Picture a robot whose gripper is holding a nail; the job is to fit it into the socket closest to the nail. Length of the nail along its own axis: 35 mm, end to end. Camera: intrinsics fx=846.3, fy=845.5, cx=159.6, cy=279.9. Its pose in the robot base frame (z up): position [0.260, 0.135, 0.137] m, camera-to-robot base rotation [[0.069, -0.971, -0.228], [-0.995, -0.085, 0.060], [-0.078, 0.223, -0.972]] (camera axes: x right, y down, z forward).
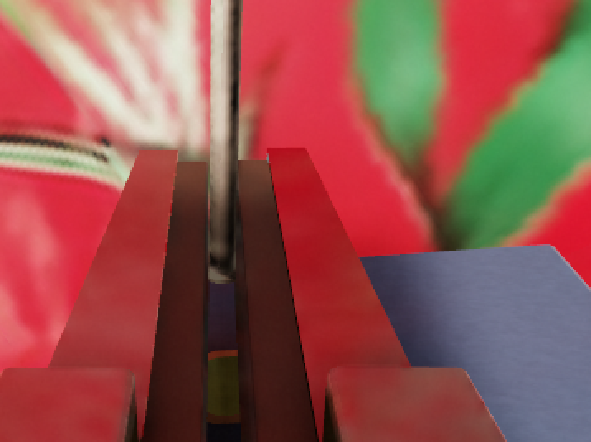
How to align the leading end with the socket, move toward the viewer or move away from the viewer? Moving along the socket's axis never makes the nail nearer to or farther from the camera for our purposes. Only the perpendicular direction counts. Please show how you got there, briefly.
Leading end at (222, 272), socket at (231, 383)
Gap along the axis ≈ 7.9 mm
Pushed straight in, it lands at (227, 340)
Its miss has a component of 43.7 px away from the viewer
Scale that way ≈ 5.28 px/mm
Offset = 43.7 / 5.28 = 8.3 mm
Final answer: toward
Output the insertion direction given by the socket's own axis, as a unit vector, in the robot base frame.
[-0.96, -0.15, -0.23]
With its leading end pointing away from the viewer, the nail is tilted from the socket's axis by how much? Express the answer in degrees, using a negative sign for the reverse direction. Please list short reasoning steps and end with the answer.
If it were straight, the nail would be seen about 64° from end-on
It's seen about 58° from end-on
Its back end leans 64 - 58 = 6° toward the viewer, so its leading end points away from the viewer
Final answer: 6
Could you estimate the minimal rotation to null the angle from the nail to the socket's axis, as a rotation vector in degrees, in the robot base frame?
[-2, 6, 5]
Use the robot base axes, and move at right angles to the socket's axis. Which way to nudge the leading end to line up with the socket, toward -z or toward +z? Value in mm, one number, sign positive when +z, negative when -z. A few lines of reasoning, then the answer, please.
Move to the right ≈ 0.1 mm, along [0.16, -0.99, -0.02]
Move away from the viewer ≈ -8.3 mm, along [0.23, 0.06, -0.97]
z: 0.1 × -0.02 + -8.3 × -0.97 = 8.0 mm
Final answer: 8.0
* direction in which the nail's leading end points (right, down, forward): [0.02, 0.84, 0.54]
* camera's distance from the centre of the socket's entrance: 8.2 cm
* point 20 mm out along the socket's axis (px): (217, 186)
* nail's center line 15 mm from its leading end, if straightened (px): (210, 127)
